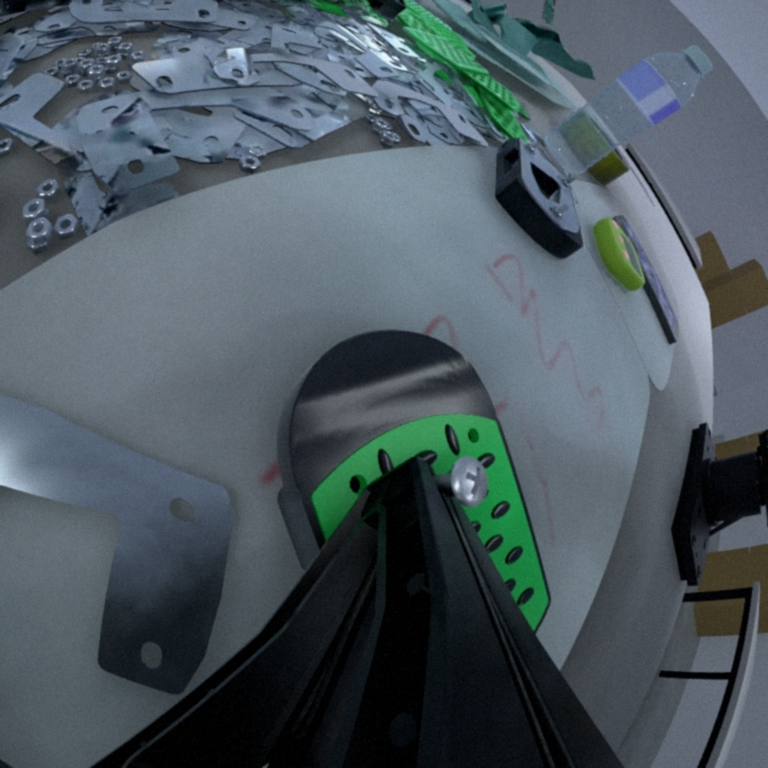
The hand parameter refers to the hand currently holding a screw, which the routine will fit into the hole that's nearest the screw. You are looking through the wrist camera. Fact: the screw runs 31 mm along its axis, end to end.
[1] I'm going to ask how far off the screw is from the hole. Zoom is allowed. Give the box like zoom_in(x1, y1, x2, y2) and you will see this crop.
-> zoom_in(300, 420, 480, 600)
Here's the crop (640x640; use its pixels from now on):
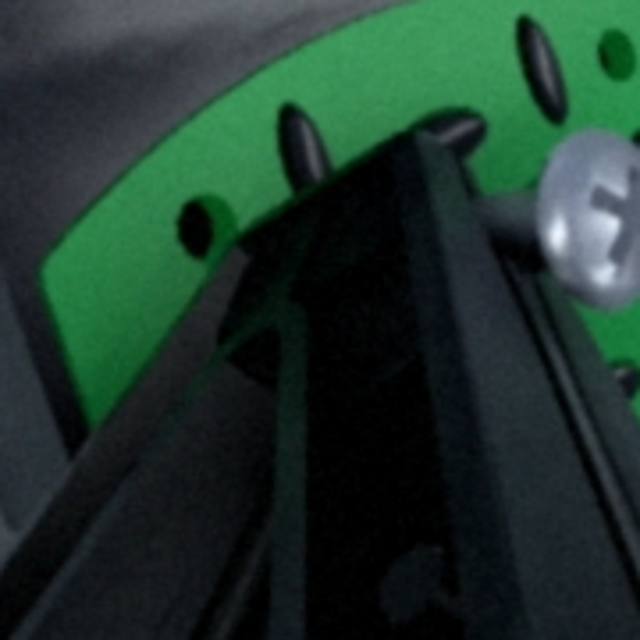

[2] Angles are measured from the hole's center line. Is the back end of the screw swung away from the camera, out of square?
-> Yes

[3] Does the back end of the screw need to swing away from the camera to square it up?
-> No

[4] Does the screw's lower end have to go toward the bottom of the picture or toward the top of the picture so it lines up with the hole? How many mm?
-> 2.6 mm up

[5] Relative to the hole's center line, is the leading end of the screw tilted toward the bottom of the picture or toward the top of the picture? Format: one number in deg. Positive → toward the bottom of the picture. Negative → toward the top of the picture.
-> 0.9

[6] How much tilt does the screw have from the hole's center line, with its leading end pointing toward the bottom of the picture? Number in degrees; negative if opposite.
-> 0.9

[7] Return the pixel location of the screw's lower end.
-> (232, 268)

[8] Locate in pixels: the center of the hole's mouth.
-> (207, 228)

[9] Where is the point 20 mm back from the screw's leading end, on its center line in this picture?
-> (456, 241)

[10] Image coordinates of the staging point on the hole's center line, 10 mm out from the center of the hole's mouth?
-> (293, 217)

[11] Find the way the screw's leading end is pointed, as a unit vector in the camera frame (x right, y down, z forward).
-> [-0.57, 0.30, 0.76]

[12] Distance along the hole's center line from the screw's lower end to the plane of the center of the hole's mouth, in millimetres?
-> 2.1 mm

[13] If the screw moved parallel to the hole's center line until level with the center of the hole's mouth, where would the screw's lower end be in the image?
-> (215, 269)

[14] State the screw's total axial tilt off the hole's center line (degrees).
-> 3.6
